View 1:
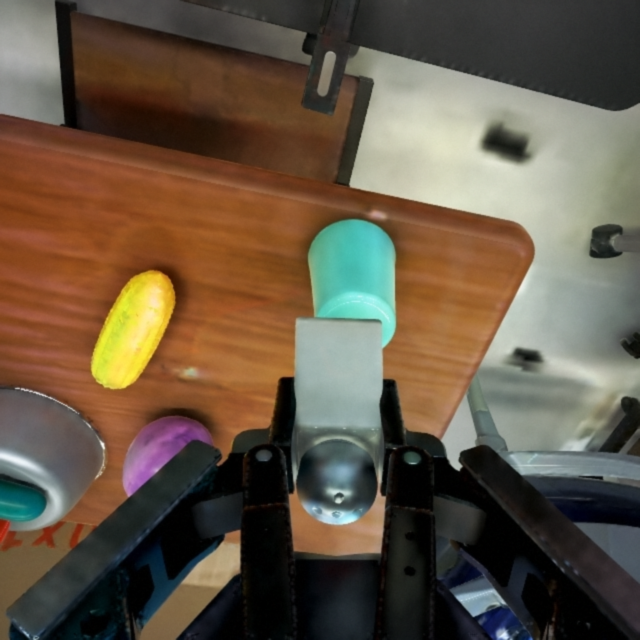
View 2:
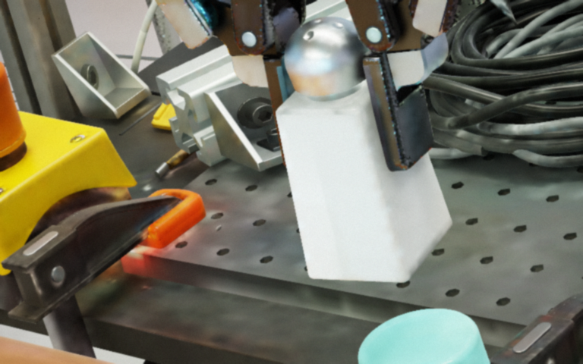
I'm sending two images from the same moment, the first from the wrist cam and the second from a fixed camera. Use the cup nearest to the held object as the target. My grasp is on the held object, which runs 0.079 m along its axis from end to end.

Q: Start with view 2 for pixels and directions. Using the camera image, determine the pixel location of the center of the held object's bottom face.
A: (381, 252)
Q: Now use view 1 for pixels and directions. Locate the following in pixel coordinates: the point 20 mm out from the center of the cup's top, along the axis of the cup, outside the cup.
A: (357, 355)
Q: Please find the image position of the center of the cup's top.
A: (355, 328)
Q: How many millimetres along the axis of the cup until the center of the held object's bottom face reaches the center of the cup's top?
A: 26.8 mm
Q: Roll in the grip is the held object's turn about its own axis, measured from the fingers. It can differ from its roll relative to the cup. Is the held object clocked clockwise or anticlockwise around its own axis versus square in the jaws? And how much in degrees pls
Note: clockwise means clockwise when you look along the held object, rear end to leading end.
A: Clockwise, 2°
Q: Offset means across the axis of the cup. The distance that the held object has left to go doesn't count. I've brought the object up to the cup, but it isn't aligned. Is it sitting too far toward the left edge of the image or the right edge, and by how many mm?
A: The left edge, 8.4 mm
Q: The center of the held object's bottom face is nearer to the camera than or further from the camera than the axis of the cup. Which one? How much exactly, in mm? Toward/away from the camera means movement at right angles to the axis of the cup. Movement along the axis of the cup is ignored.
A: Nearer, 8.4 mm
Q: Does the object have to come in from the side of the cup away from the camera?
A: No
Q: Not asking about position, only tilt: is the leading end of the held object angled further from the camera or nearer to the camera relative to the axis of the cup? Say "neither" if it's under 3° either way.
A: neither
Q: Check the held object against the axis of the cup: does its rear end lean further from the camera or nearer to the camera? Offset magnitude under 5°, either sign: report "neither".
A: neither
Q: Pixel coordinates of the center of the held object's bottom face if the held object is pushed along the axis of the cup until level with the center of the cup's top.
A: (337, 314)
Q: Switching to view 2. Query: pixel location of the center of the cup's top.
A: (416, 340)
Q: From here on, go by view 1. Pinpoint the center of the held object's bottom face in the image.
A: (337, 350)
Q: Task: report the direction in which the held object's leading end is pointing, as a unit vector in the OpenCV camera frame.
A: [0.03, -0.57, 0.82]
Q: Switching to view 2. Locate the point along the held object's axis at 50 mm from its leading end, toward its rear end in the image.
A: (342, 109)
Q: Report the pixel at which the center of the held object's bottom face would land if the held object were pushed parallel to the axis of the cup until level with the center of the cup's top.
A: (401, 324)
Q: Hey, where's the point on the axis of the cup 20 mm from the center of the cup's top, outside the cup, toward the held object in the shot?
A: (401, 285)
